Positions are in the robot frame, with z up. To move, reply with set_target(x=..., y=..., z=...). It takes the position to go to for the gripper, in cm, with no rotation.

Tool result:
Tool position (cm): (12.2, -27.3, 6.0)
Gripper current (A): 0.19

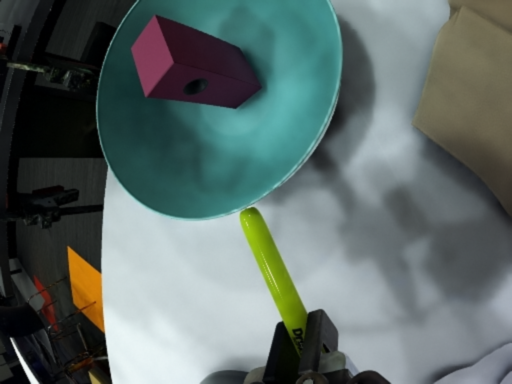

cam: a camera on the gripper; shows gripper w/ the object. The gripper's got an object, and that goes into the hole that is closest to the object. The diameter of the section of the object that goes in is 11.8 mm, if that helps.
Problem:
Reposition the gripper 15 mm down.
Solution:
set_target(x=12.2, y=-27.3, z=4.5)
